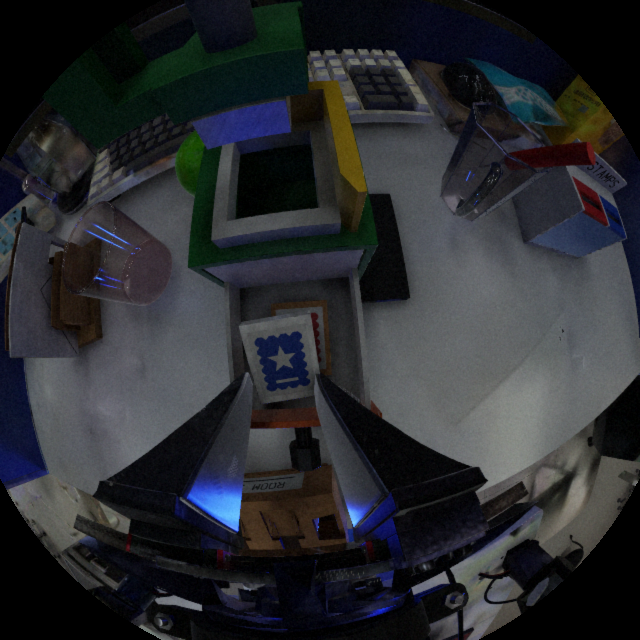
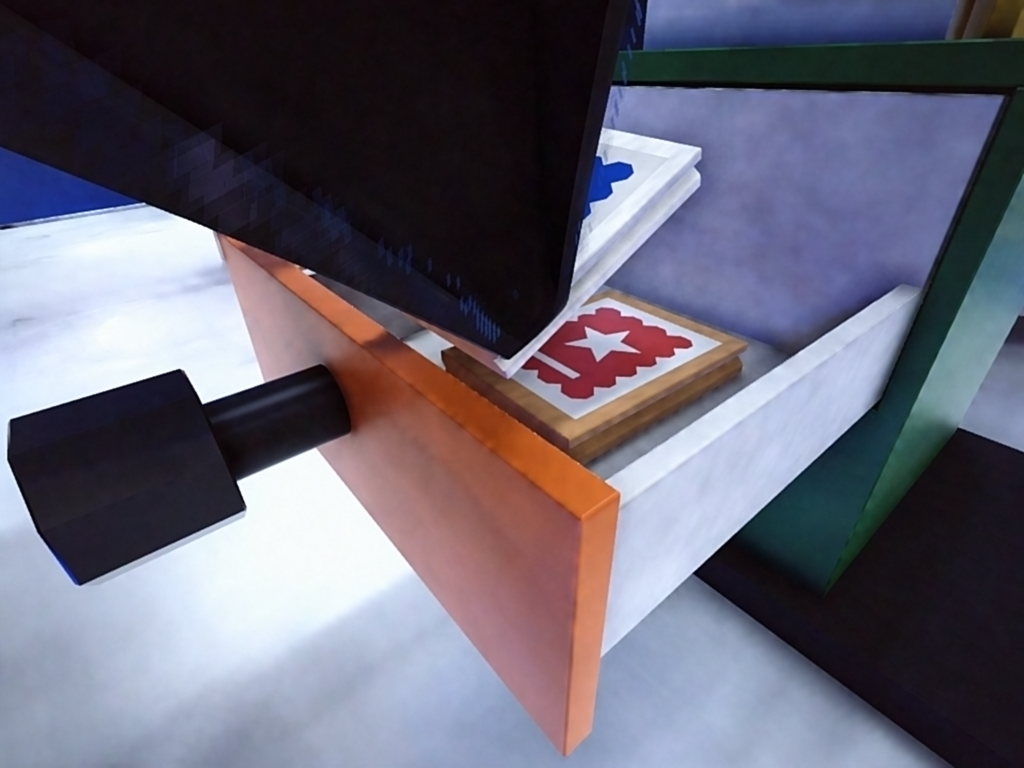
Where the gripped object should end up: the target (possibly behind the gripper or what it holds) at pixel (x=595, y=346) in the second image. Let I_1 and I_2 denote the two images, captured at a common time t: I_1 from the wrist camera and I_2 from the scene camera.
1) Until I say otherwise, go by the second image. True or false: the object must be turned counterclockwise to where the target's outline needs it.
False

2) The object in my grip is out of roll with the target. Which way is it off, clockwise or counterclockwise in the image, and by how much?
Counterclockwise, by 6°.

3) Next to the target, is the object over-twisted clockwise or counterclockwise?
counterclockwise

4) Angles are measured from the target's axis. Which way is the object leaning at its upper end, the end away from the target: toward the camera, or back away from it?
Toward the camera

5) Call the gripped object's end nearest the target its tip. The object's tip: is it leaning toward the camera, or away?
away

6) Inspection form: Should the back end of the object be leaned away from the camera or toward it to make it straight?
The back end should be leaned 22° away from the camera.

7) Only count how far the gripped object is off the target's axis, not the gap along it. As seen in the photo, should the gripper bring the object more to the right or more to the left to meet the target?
It should bring it more to the right.

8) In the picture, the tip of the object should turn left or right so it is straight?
left

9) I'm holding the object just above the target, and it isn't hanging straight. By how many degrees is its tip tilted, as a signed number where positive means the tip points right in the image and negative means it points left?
11°

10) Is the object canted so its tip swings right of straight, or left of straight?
Right
